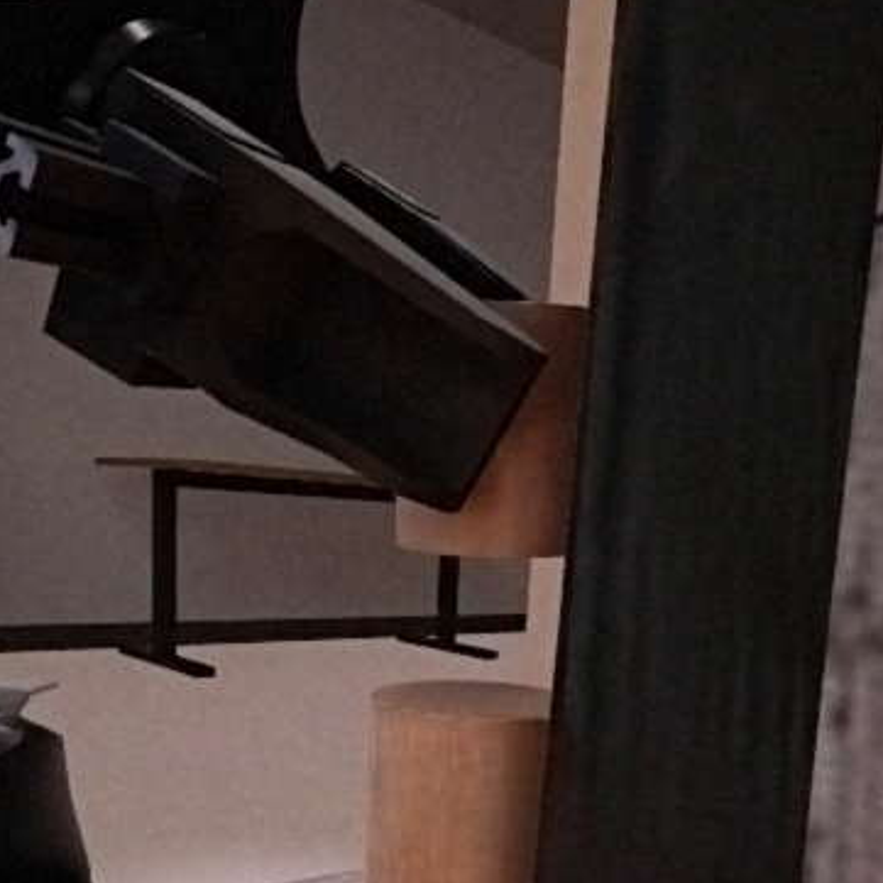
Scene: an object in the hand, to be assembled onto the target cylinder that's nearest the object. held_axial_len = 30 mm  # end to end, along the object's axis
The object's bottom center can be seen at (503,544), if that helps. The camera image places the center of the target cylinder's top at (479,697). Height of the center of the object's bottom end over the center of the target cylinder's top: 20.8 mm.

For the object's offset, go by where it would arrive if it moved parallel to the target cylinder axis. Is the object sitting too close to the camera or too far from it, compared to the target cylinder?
Too far
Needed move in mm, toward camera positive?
3.6 mm
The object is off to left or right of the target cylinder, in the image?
Right
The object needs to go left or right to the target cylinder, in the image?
Left
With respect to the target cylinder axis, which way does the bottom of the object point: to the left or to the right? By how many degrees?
3° right
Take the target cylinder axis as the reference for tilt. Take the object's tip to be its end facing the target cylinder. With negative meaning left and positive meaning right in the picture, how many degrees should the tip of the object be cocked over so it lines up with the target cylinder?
-3°
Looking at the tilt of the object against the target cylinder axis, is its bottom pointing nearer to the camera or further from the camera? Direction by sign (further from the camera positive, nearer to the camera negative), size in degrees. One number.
5
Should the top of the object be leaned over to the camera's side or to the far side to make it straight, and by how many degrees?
To the far side, 5 degrees.
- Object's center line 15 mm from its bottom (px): (503,430)
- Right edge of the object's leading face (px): (607,545)
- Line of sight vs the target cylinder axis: 80°
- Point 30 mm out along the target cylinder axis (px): (491,473)
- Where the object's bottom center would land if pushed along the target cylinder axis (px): (494,693)
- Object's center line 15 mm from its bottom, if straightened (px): (509,431)
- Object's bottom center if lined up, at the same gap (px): (487,543)
